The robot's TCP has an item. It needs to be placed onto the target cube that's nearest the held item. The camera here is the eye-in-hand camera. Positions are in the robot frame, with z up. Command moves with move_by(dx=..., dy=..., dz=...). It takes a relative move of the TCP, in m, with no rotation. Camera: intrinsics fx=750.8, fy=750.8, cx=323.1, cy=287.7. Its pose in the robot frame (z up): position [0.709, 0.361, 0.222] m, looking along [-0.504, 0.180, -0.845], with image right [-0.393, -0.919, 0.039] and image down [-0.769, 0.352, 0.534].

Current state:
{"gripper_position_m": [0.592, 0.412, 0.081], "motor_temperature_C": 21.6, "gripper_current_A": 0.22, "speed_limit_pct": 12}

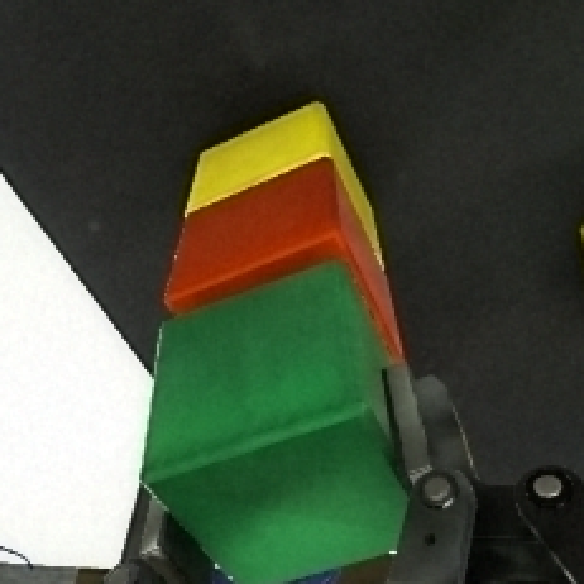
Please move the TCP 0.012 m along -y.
move_by(dx=0.000, dy=-0.012, dz=0.000)
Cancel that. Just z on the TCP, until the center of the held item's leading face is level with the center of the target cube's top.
move_by(dx=0.000, dy=0.000, dz=-0.003)
